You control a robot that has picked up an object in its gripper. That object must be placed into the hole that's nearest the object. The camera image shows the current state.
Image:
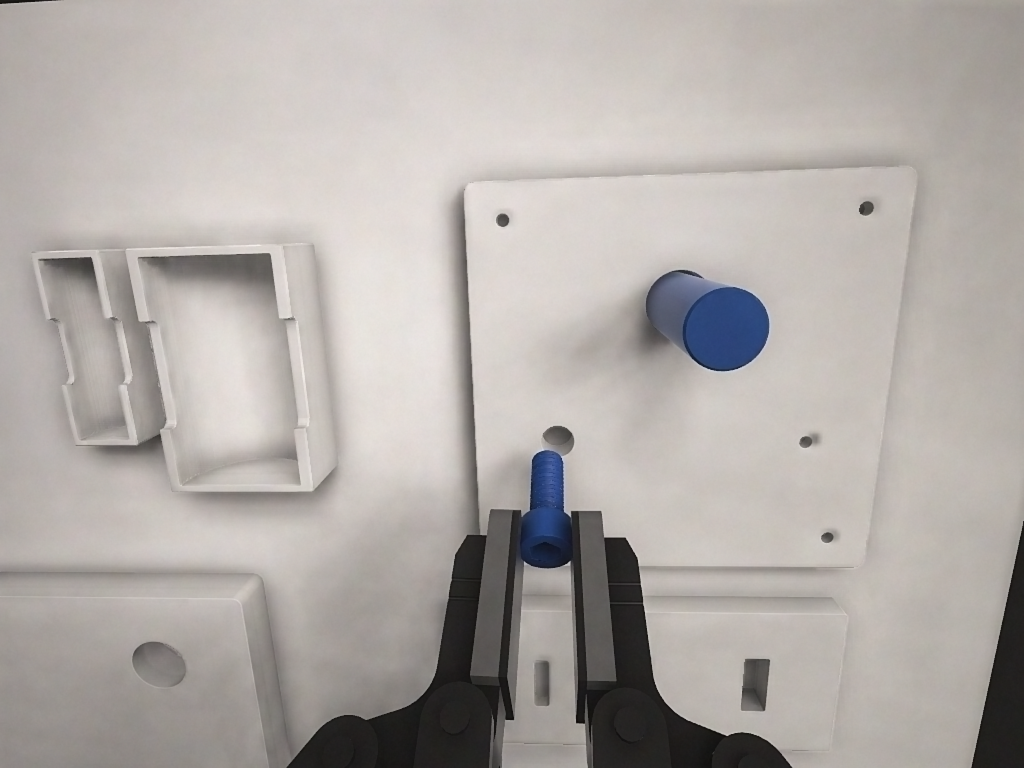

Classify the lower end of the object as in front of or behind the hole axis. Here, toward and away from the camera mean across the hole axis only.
behind

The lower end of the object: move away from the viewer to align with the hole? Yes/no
no

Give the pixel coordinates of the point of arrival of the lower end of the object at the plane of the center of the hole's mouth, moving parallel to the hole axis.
[547, 447]

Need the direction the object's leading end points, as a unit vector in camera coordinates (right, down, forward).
[0.06, -0.63, 0.78]

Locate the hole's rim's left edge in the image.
[541, 442]

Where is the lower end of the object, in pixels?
[547, 461]

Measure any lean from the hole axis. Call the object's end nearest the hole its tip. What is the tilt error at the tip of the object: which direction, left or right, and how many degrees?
Right, 2°

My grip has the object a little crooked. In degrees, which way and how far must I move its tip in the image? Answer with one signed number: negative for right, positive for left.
2°

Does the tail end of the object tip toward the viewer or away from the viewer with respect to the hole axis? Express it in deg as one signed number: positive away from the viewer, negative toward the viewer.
24

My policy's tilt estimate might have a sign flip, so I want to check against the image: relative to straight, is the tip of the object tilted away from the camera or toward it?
The tip is tilted toward the camera.

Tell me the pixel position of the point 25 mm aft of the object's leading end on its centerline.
[546, 540]

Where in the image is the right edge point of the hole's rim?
[573, 441]

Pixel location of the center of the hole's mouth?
[557, 441]
